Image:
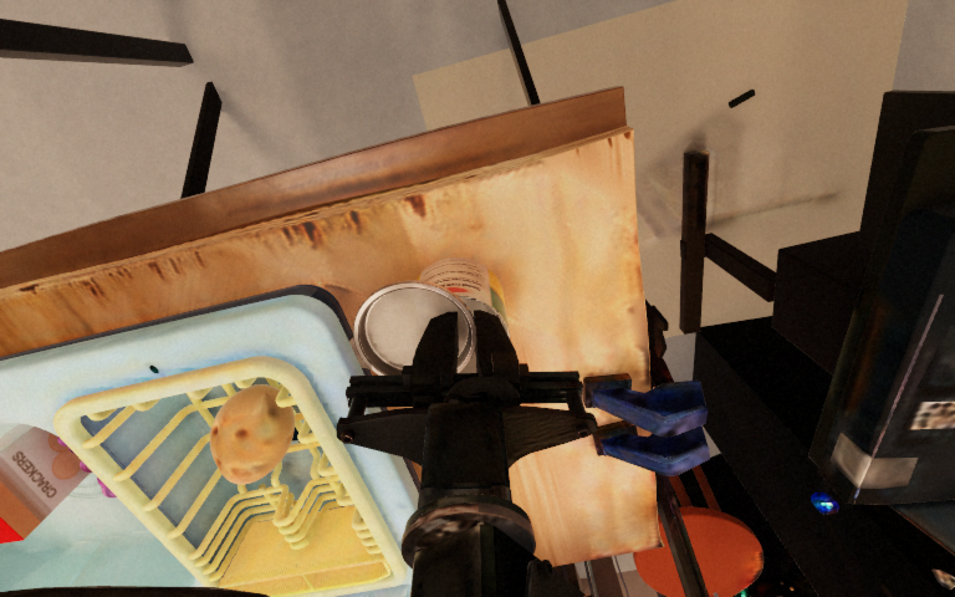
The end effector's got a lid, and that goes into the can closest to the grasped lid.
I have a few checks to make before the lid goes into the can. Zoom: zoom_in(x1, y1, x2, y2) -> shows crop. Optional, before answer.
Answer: zoom_in(280, 200, 570, 490)
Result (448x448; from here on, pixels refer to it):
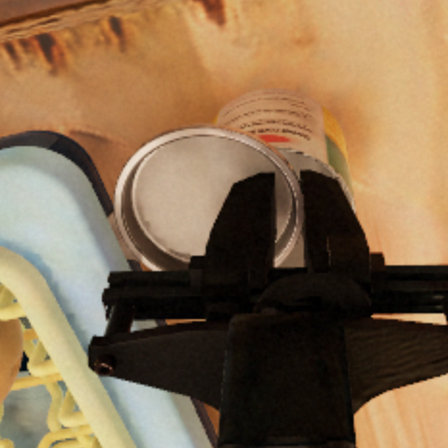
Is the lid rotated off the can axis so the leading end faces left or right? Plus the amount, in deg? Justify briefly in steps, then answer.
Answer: Leading end at [212, 199]
10 mm back along its center line: [209, 215]
If it were straight, that would be at [209, 215]
The difference has a component of 0.1 px right
At about 3.11 px/mm, that's 0.1 / 3.11 = 0.0 mm
Its rear end leans asin(0.0 / 10) = 0° that way
=> 0°
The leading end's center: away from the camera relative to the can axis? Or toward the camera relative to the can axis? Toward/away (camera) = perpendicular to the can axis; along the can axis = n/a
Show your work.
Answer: Leading end at [212, 199], can at [272, 222]
Gap along the axis ≈ 4.6 mm
Pushed straight in, it lands at [214, 192]
Its miss has a component of 22.7 px toward the camera
Scale that way ≈ 2.44 px/mm
Offset = 22.7 / 2.44 = 9.3 mm
=> toward
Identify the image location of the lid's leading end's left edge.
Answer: [130, 189]
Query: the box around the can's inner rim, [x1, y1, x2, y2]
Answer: [190, 149, 353, 287]
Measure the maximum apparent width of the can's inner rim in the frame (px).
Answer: 163 px
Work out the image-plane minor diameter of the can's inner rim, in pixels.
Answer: 137 px
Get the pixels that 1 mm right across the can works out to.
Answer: 2.8
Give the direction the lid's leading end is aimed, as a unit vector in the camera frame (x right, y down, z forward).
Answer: [-0.02, -0.44, 0.90]
